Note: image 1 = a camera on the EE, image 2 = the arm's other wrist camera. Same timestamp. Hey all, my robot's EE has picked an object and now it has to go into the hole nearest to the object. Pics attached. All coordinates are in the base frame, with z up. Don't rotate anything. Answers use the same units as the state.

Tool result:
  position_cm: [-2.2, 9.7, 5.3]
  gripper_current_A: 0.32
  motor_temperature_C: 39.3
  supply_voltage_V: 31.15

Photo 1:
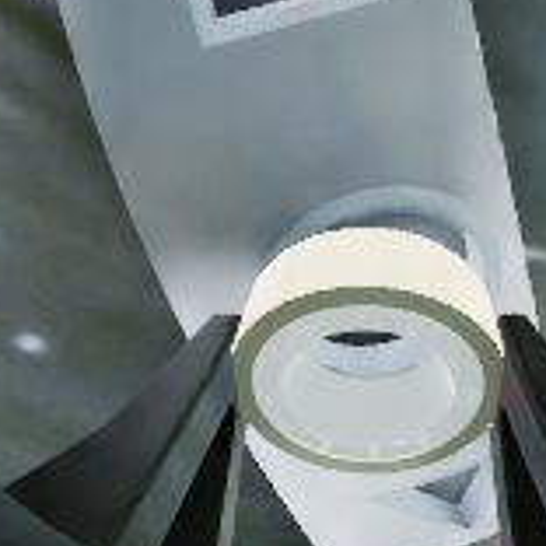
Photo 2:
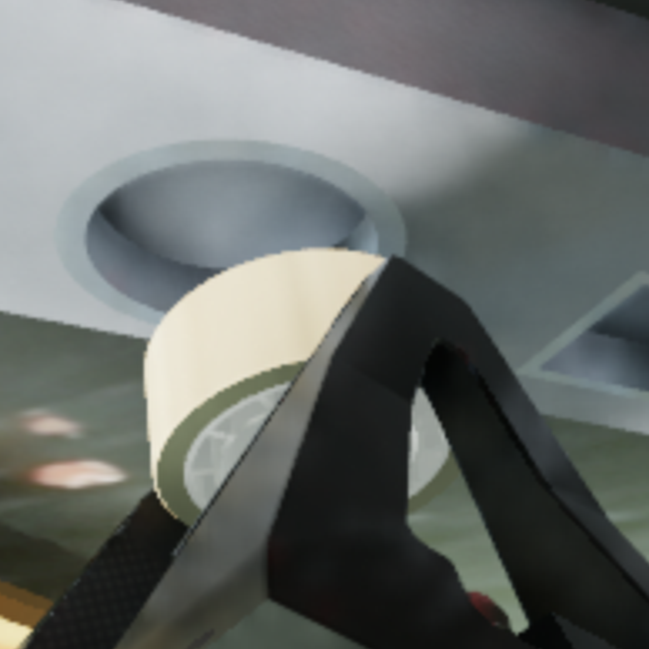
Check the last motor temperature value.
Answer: 39.3 C
